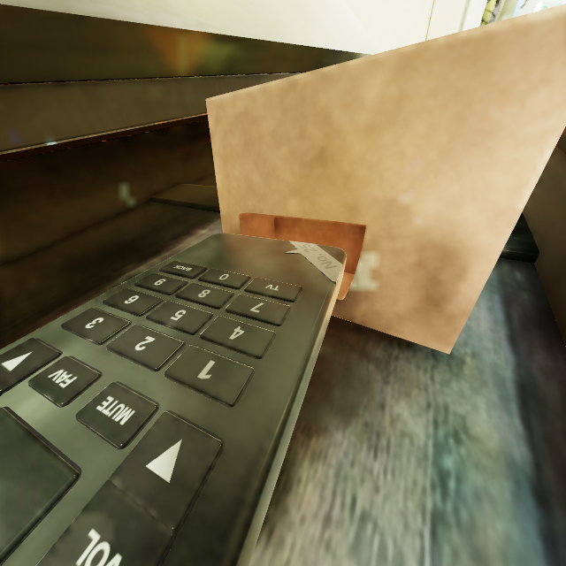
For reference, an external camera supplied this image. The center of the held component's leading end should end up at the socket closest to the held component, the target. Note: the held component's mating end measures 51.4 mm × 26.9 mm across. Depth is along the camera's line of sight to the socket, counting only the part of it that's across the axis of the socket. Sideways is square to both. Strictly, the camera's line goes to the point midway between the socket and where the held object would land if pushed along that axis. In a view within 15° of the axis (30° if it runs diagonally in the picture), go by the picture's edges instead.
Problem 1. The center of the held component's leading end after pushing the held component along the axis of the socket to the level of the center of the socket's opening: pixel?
(286, 263)

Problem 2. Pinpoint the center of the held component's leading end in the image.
(277, 269)

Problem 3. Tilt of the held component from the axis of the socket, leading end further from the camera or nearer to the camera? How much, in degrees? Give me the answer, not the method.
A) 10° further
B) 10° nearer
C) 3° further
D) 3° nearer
C

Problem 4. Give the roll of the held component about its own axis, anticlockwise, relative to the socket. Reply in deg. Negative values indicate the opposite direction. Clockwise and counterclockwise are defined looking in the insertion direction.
-1

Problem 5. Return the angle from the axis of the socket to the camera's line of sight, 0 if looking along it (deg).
35°

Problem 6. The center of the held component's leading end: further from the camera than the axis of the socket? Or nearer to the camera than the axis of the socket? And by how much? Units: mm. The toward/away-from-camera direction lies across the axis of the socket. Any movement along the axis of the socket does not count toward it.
Further, 4 mm

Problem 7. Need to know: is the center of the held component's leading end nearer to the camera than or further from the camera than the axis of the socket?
Further

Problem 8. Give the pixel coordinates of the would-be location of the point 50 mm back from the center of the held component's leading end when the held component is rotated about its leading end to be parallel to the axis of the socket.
(146, 348)

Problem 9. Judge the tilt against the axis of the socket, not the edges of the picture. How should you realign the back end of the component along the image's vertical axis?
Tilt it up

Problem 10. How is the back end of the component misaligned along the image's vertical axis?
Tilted down

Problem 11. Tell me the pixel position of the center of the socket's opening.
(291, 253)

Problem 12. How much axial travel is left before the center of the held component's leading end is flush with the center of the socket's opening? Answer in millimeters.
7 mm

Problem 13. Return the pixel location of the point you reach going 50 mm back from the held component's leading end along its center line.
(180, 382)
